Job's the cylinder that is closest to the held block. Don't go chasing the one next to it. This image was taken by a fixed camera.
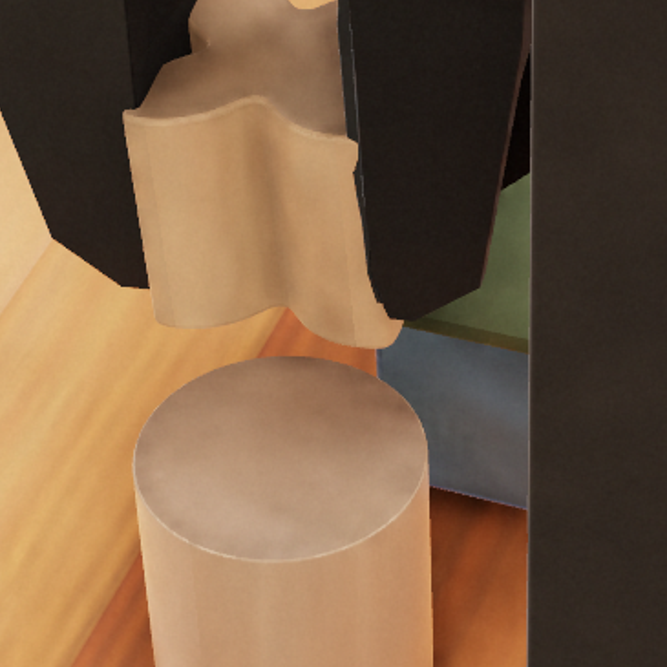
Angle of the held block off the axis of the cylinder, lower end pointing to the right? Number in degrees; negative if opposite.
3

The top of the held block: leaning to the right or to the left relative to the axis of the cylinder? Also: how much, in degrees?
3° left

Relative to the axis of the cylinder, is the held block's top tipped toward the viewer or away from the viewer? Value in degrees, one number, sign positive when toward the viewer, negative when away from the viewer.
-3

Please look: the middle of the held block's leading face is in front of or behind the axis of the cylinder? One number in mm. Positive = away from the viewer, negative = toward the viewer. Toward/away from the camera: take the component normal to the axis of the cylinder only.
16

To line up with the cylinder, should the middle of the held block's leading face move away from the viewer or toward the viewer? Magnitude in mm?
16 mm toward

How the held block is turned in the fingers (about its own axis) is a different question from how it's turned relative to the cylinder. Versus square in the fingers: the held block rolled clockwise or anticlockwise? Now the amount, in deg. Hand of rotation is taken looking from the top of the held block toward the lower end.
0°

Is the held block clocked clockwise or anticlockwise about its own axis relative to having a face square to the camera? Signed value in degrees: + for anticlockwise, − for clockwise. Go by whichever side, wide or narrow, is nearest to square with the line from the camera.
-20
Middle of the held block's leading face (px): (305, 263)
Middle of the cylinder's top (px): (279, 453)
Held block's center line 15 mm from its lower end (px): (291, 140)
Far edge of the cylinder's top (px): (273, 353)
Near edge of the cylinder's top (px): (285, 560)
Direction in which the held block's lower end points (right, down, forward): [0.11, 0.75, 0.65]
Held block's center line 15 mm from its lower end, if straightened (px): (298, 143)
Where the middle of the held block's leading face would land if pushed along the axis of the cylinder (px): (309, 340)
